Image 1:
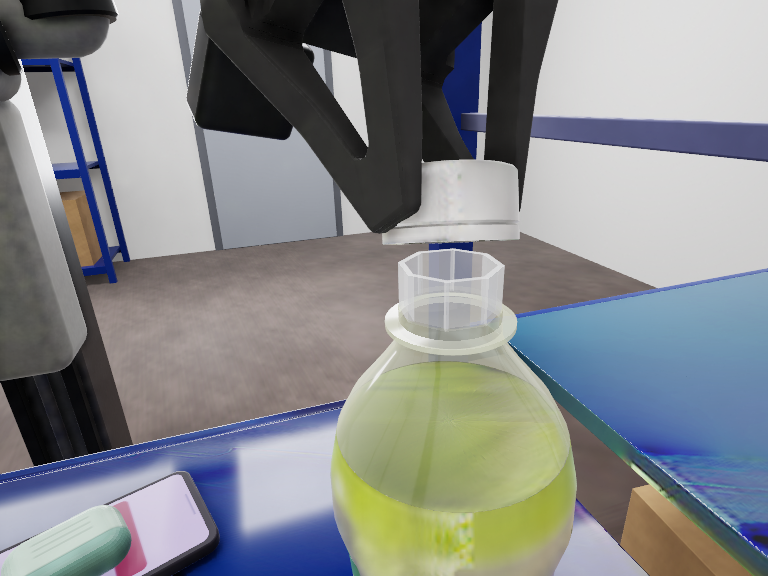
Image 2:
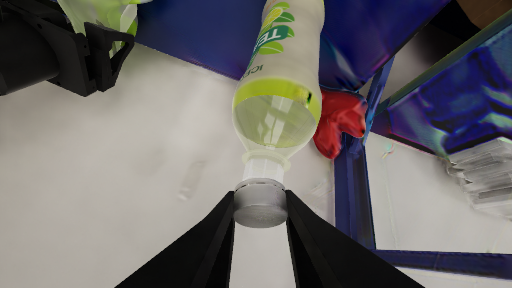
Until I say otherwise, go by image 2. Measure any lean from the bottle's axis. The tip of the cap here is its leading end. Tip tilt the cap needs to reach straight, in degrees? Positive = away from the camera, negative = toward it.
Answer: -14°
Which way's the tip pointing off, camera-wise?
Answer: Away from the camera.
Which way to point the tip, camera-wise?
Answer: Toward the camera.
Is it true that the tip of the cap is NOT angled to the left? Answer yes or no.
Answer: no
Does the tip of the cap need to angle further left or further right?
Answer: Further right
